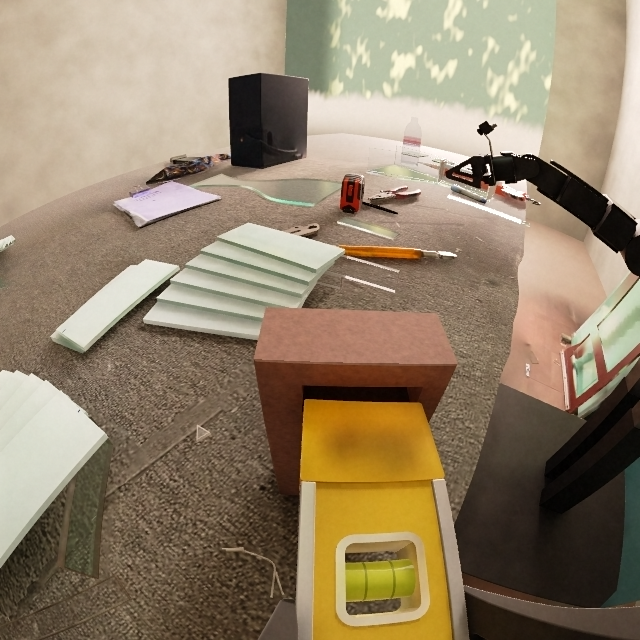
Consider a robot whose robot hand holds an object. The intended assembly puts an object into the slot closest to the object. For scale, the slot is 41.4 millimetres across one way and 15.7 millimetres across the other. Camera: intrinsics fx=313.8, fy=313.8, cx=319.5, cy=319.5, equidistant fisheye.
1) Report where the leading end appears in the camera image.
(362, 408)
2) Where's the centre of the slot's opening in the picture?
(361, 400)
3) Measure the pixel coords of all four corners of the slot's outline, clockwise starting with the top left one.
(301, 385), (423, 386), (412, 412), (301, 412)
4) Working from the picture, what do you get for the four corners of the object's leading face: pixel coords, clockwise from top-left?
(304, 398), (421, 401), (414, 415), (303, 412)
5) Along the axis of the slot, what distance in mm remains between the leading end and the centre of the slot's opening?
5 mm
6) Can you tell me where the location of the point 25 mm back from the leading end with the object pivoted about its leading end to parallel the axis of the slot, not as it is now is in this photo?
(368, 477)
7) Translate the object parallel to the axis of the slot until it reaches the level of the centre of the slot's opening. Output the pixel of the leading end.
(361, 396)
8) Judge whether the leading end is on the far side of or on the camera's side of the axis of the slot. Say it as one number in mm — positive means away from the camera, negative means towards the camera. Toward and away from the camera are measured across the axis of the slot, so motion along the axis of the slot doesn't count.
-3
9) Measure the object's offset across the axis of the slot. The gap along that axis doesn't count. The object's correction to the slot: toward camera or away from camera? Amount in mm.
Away from camera, 3 mm.
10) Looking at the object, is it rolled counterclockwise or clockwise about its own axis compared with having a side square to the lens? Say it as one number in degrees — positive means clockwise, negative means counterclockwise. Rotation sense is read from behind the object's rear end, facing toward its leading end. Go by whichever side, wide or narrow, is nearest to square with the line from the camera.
13
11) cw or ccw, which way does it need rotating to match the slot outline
ccw
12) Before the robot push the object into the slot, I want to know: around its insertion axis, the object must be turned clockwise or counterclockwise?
Counterclockwise
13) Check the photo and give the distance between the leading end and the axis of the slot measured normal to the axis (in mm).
3
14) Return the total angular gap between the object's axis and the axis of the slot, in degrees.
0
